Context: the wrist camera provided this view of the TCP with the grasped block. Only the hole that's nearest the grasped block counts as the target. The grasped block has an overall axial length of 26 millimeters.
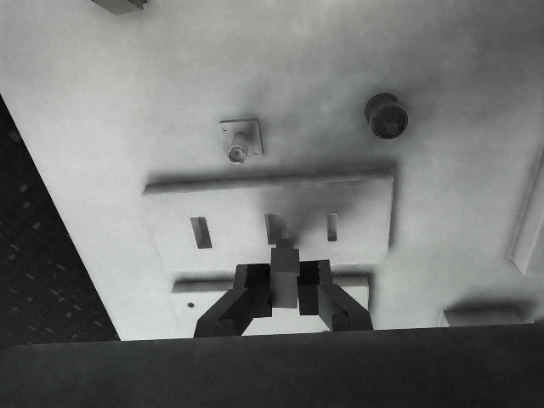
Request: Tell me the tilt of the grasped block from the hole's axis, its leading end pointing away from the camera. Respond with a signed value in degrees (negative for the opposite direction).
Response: +1
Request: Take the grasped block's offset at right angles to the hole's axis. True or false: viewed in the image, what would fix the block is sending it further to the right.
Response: False
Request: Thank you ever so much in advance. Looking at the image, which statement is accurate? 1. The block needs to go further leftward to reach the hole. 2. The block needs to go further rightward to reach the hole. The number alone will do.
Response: 1
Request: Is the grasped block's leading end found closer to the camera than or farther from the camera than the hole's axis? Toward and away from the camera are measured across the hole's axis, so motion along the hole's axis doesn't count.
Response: farther
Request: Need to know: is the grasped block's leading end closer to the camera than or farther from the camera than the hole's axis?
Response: farther
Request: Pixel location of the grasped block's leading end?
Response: (284, 252)
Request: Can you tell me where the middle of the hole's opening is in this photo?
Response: (276, 229)
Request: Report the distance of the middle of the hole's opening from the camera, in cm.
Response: 18.4 cm
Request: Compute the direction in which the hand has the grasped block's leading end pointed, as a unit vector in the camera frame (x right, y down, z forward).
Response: [0.03, -0.53, 0.85]
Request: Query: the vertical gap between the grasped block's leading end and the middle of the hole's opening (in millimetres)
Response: 6.7
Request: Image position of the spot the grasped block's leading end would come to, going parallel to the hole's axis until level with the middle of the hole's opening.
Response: (284, 243)
